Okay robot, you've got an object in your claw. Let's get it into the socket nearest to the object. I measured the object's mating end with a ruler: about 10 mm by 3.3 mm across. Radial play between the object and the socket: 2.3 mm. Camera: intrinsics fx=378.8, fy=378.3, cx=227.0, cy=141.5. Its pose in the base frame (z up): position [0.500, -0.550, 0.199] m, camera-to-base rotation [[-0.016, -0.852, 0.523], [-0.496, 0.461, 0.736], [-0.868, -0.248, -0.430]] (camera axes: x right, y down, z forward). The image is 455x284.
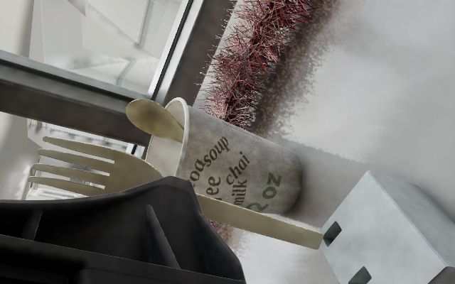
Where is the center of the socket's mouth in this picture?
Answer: (331, 233)
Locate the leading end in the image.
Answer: (319, 241)
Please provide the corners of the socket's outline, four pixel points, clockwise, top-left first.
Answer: (335, 219), (342, 230), (327, 247), (321, 237)
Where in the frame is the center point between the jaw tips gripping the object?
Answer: (170, 193)
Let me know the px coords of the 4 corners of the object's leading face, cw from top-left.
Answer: (321, 232), (324, 234), (318, 250), (315, 248)
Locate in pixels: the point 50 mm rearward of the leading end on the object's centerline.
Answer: (242, 218)
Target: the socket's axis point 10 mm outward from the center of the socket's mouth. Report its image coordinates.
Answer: (318, 231)
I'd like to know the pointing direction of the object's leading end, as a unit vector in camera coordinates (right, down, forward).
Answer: [0.87, 0.33, 0.36]
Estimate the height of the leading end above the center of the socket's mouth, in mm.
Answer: 8.0 mm
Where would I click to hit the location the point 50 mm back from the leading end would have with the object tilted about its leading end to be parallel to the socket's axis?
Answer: (243, 227)
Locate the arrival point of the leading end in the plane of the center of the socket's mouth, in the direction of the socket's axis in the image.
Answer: (330, 243)
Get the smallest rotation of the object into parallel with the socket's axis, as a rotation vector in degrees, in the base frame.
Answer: [1, -6, 0]
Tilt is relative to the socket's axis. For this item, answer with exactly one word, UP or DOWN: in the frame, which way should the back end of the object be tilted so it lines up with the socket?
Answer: DOWN
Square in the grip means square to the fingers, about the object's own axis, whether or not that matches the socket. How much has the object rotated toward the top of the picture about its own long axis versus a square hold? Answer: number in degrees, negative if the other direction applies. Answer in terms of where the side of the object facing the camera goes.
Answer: 24
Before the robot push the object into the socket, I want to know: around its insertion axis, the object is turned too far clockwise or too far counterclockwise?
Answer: Too far counterclockwise
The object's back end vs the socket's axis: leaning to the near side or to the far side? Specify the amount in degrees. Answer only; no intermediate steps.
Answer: far side, 3°
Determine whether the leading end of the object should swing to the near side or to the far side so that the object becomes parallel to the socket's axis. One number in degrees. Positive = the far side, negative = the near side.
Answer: 3
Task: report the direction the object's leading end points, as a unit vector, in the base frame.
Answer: [-0.10, -0.01, -0.99]
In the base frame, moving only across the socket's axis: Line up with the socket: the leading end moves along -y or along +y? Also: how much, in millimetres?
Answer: -y, 2.2 mm
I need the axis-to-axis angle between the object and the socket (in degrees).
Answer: 6°
